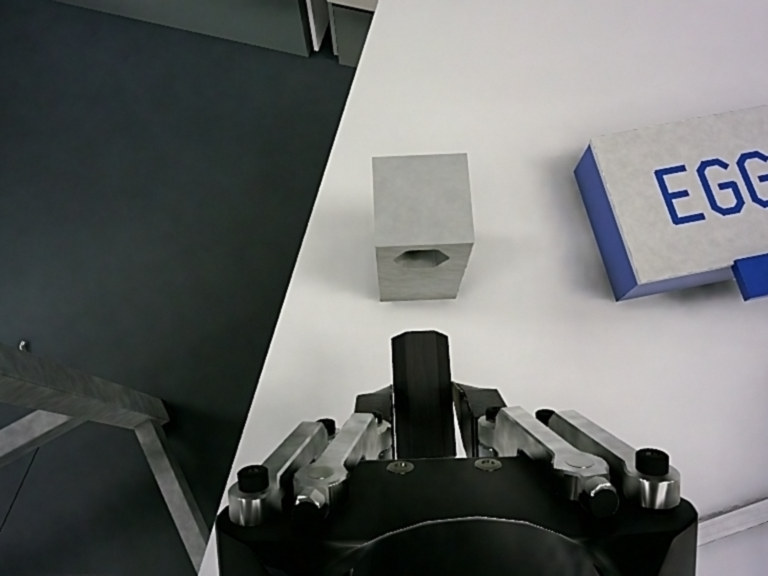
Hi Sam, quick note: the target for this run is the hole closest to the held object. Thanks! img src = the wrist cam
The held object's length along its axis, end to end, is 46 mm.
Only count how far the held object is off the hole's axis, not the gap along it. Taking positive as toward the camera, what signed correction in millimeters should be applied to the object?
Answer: -9 mm

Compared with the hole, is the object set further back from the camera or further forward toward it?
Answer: Further forward

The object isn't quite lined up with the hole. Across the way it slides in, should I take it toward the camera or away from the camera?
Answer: away

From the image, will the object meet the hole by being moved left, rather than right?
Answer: No

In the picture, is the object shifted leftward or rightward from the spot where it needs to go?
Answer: It's shifted leftward.

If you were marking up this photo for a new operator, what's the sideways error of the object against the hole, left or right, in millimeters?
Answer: Left, 3 mm
